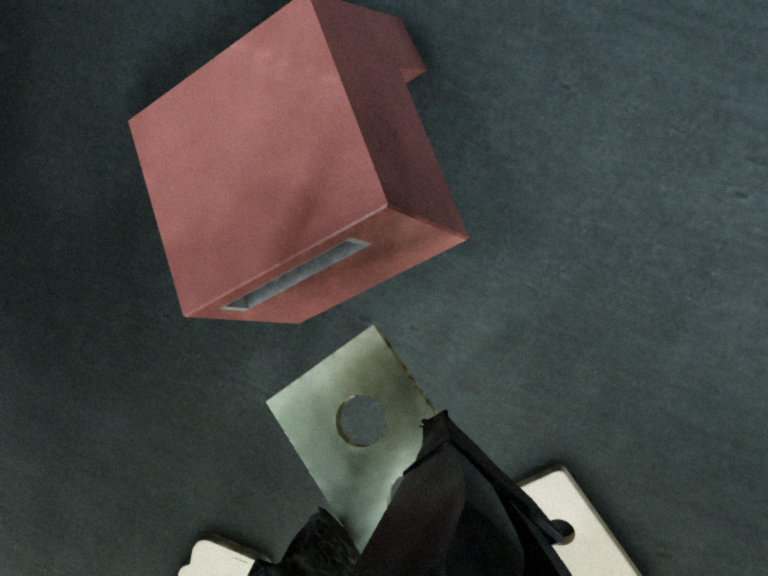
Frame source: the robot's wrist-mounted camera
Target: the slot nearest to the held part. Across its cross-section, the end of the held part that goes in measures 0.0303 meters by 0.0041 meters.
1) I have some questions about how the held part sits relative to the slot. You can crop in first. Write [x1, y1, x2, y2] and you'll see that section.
[50, 126, 500, 576]
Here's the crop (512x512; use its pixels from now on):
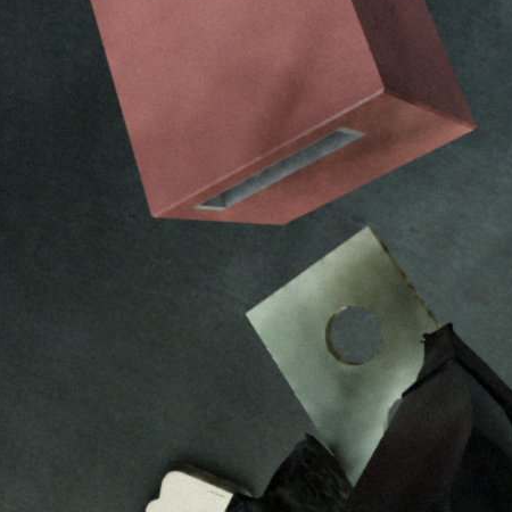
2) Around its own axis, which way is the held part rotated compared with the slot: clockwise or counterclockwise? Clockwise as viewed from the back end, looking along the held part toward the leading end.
Clockwise
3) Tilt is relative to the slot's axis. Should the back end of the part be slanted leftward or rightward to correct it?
It should be slanted leftward.
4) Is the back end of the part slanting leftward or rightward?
It slants rightward.
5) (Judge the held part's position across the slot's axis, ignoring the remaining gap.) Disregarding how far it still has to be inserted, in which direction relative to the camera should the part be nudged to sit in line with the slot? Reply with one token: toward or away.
toward
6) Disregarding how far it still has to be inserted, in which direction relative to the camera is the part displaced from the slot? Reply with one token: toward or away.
away
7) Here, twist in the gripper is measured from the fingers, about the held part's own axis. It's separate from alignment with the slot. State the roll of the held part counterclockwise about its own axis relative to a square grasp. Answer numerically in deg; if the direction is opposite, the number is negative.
-15
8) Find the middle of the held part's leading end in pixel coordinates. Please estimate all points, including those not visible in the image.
(308, 269)
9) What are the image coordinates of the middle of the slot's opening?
(277, 171)
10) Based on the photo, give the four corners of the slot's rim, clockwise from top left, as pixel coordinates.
(198, 205), (337, 130), (359, 136), (225, 207)
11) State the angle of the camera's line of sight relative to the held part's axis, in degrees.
80°
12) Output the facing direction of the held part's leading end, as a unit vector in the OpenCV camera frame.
[-0.56, -0.80, 0.22]
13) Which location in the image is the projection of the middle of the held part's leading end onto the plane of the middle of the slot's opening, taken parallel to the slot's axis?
(277, 175)
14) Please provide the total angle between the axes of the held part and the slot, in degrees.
14°
